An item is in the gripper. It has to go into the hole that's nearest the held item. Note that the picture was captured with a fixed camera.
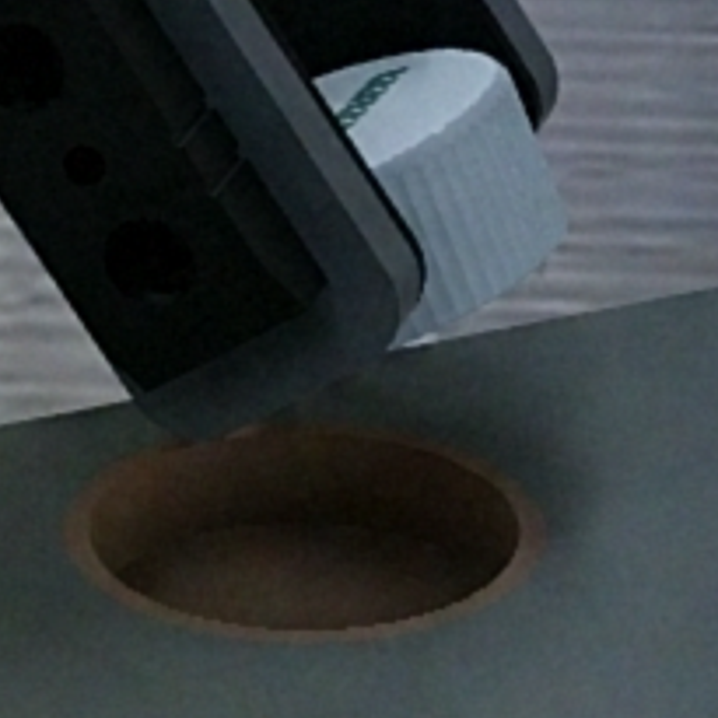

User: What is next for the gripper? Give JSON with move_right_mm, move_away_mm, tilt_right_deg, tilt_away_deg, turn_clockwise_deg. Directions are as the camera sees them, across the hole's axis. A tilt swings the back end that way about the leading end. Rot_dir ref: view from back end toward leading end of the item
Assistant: {"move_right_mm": -4.4, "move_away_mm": -5.7, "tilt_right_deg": 21, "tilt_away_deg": -7, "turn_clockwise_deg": 0}
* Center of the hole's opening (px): [302, 527]
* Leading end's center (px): [366, 293]
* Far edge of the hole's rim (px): [305, 432]
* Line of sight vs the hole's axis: 62 degrees
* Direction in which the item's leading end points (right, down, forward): [0.39, 0.87, 0.30]

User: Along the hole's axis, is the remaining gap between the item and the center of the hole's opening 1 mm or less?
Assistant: No
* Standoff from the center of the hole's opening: 16 mm
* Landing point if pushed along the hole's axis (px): [362, 493]
